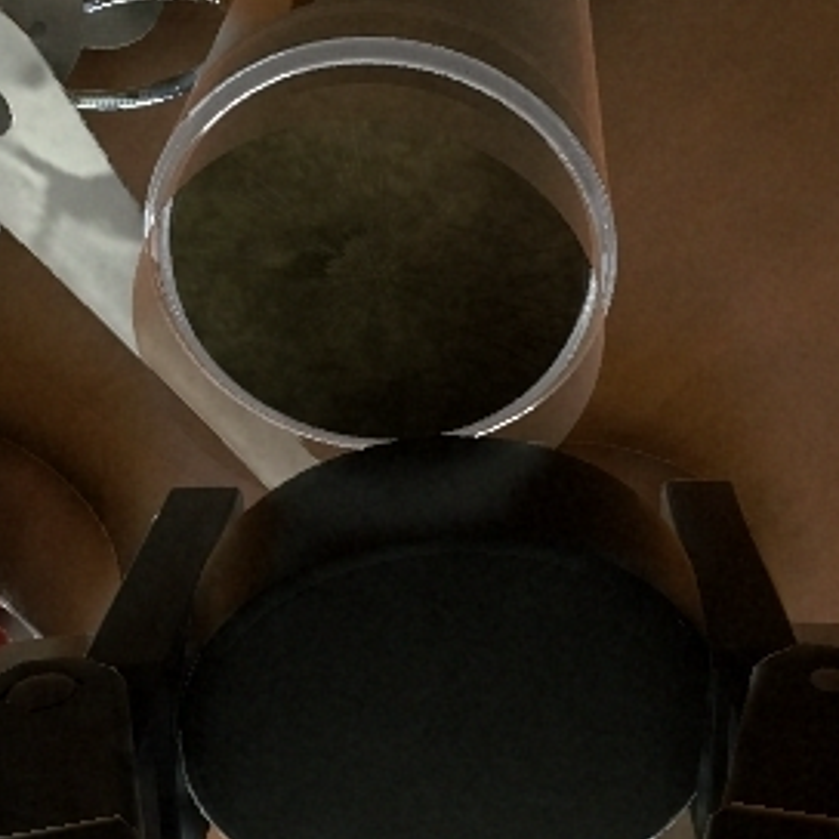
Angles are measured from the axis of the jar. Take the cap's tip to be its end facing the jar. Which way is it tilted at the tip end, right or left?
left
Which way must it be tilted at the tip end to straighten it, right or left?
right
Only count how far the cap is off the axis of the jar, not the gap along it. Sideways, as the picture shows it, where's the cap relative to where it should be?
Too far right
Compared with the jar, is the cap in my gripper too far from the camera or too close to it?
It's too far from the camera.
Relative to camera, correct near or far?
Near
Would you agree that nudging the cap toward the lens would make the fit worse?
No
